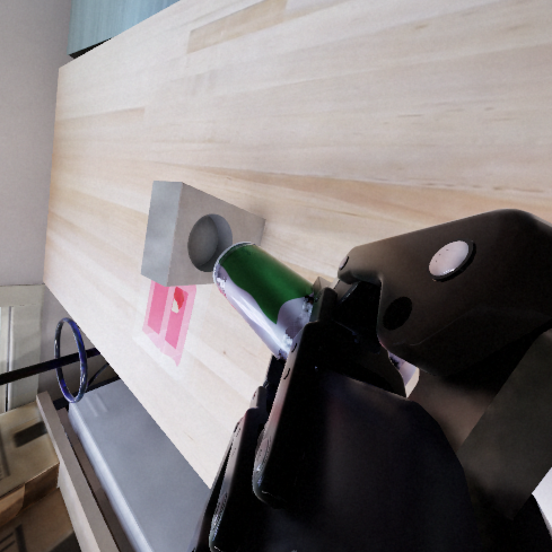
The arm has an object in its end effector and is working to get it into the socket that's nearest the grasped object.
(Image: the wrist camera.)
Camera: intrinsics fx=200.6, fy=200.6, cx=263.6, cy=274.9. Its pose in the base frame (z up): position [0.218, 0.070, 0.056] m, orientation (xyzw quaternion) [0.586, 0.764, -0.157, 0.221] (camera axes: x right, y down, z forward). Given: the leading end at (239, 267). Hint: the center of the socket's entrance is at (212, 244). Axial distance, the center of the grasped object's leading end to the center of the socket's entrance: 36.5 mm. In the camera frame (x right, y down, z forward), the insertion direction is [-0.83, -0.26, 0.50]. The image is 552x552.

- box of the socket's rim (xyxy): [187, 213, 232, 272]
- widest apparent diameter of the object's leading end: 57 px
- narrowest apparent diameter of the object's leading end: 40 px
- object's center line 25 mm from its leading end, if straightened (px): (262, 275)
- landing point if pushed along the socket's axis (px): (210, 258)
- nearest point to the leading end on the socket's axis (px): (241, 251)

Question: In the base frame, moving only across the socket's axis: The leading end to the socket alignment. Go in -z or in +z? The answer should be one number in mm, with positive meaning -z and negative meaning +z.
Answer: -0.7

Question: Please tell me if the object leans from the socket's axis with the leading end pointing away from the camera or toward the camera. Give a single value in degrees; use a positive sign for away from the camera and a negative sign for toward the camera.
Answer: 10.8

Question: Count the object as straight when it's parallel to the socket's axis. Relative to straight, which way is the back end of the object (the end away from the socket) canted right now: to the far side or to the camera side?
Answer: Camera side

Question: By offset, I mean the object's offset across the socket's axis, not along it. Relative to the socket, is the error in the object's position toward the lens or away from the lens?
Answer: Away from the lens

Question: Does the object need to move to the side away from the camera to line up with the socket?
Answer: No

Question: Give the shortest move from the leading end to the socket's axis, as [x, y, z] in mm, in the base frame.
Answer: [-14.4, 0.0, 0.7]

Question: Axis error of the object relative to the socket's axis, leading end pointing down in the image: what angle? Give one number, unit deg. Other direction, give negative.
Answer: -16.7

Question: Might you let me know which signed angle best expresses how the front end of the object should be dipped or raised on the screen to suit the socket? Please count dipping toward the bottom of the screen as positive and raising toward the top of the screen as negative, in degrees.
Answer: +16.7°
